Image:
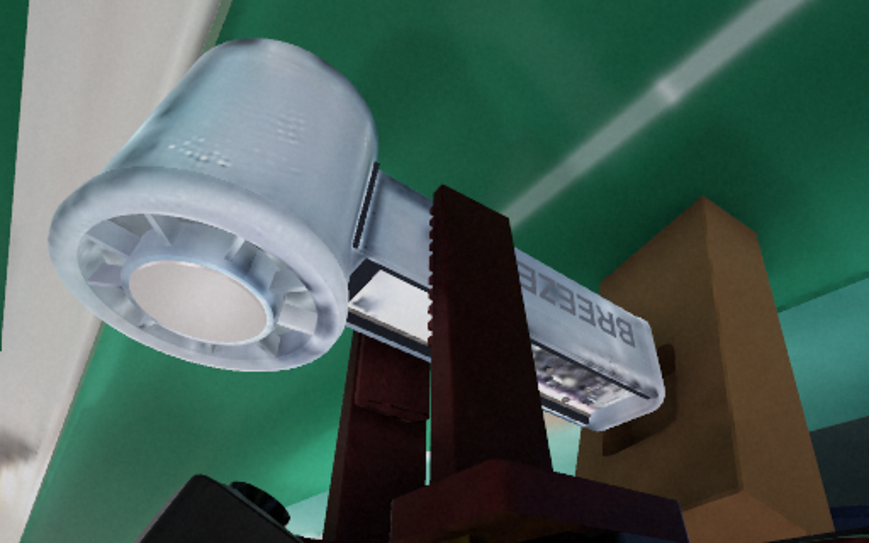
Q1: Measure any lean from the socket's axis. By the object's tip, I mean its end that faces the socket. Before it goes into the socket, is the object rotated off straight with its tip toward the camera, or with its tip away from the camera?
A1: It's rotated with its tip away from the camera.
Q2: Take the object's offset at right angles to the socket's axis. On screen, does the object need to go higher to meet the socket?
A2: No
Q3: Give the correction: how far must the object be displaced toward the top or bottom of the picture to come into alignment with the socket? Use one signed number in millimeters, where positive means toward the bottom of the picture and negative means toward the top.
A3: +3.1 mm
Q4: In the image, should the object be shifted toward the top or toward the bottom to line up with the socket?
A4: Toward the bottom
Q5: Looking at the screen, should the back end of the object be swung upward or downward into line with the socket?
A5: upward
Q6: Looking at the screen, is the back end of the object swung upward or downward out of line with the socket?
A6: downward
